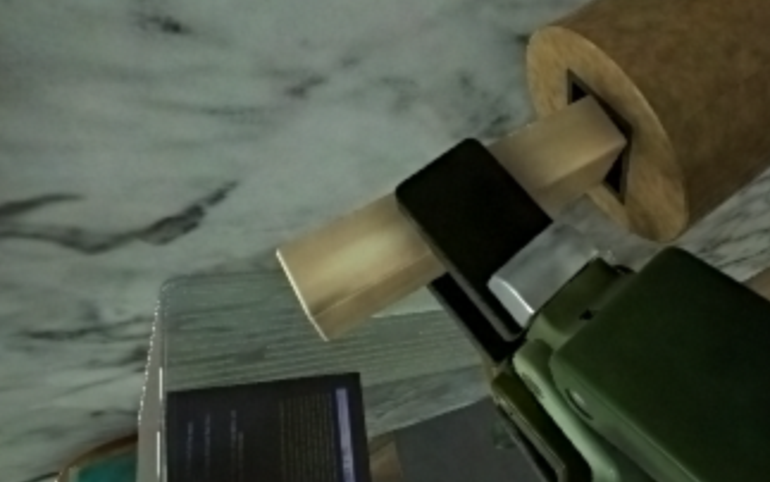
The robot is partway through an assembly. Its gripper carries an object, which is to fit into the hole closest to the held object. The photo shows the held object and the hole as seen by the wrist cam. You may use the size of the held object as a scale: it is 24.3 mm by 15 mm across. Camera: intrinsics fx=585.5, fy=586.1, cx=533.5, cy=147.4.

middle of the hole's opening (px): [596, 140]
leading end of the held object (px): [596, 141]
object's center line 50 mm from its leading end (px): [420, 235]
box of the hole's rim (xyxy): [572, 80, 625, 194]
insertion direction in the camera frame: [0.81, -0.51, 0.30]
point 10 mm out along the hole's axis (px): [567, 159]
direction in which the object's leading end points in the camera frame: [0.82, -0.42, 0.39]
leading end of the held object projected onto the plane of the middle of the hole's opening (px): [606, 134]
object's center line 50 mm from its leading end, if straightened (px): [427, 252]
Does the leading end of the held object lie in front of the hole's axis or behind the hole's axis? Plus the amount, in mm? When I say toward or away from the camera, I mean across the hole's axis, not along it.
in front, 7 mm
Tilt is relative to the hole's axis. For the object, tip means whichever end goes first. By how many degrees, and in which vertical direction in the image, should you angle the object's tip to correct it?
4° up
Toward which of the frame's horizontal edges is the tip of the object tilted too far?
Toward the bottom edge
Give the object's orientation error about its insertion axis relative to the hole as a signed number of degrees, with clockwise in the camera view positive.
13°
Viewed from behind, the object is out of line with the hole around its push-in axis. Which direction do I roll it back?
Counterclockwise
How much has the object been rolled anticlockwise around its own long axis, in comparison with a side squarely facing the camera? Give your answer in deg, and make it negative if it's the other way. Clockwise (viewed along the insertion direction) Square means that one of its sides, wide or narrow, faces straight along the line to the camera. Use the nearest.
18
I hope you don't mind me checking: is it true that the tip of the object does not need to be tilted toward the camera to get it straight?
No
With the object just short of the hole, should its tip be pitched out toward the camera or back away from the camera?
Out toward the camera
